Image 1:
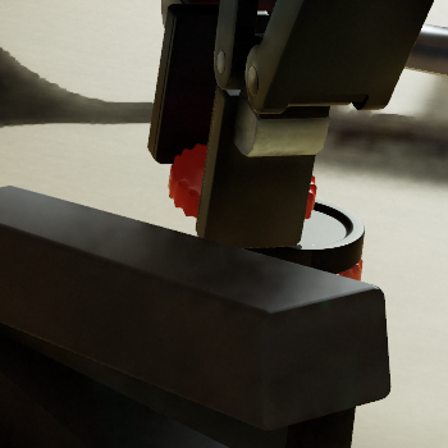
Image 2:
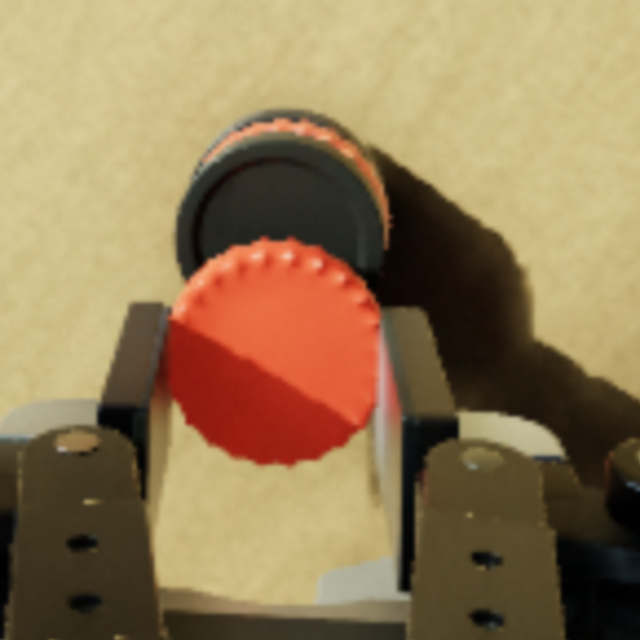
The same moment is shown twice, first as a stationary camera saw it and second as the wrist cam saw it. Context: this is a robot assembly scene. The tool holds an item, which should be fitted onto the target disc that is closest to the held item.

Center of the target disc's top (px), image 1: (293, 221)
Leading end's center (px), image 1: (240, 200)
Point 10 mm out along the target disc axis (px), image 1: (297, 179)
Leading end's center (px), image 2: (276, 343)
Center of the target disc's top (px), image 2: (278, 244)
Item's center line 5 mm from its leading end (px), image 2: (276, 357)
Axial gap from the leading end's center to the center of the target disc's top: 6 mm
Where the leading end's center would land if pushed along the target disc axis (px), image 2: (280, 328)
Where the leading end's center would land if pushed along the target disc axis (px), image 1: (238, 224)
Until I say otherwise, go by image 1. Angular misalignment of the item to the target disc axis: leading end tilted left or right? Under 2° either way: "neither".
Left
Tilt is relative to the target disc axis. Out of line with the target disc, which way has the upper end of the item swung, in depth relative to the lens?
Toward the lens
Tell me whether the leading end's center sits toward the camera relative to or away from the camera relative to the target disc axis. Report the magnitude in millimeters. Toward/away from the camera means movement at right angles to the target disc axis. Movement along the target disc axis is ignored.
Toward, 5 mm
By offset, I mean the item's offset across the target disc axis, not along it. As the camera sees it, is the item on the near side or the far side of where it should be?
the near side
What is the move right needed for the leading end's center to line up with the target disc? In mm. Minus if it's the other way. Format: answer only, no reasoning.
+12
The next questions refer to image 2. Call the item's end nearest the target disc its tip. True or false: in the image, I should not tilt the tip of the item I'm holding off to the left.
True
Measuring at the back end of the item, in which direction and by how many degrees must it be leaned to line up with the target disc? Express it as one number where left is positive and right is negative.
+7°
